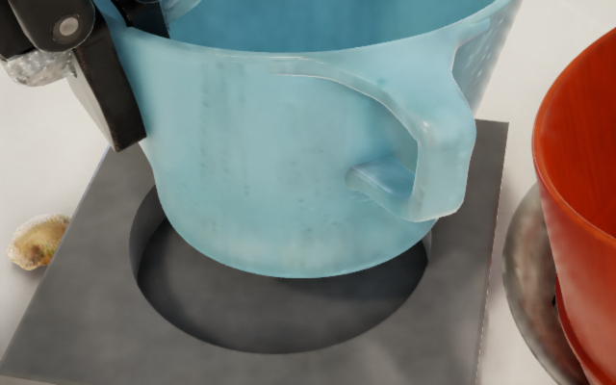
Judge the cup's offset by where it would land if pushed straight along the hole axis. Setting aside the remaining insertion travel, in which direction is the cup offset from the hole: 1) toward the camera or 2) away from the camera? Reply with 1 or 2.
2
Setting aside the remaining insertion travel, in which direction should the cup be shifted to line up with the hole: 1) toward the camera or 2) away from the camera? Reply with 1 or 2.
1
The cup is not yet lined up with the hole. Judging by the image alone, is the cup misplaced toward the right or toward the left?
Toward the right
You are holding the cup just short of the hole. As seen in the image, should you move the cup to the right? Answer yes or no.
No
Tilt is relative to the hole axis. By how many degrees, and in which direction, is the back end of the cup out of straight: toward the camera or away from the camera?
8°, away from the camera
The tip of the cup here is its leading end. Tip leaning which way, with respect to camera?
Toward the camera.
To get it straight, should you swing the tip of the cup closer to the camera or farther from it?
farther
